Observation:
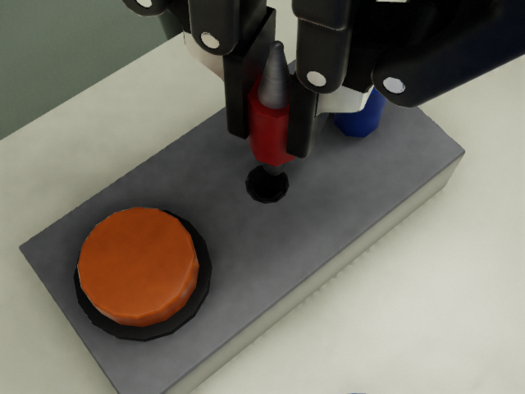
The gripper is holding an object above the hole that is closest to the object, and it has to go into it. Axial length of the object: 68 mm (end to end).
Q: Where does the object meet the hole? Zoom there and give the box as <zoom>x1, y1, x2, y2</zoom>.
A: <zoom>190, 110, 300, 220</zoom>
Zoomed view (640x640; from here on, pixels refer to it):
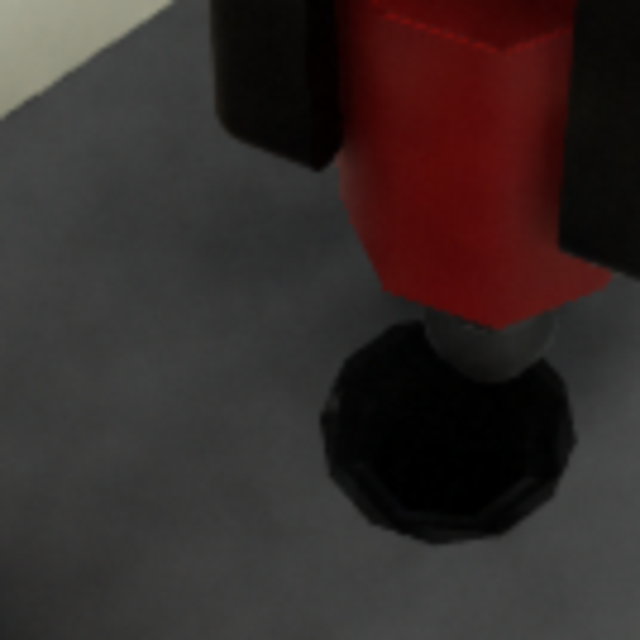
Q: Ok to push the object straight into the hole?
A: Not yet. Move the object 2.5 mm left and 4.8 mm toward the camera. Then guide it straight in.
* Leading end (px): [490, 348]
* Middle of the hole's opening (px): [447, 428]
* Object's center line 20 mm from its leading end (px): [493, 177]
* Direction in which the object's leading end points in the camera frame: [0.01, 0.43, 0.90]
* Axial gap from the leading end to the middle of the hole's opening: 1.2 mm
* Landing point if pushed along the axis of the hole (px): [490, 357]
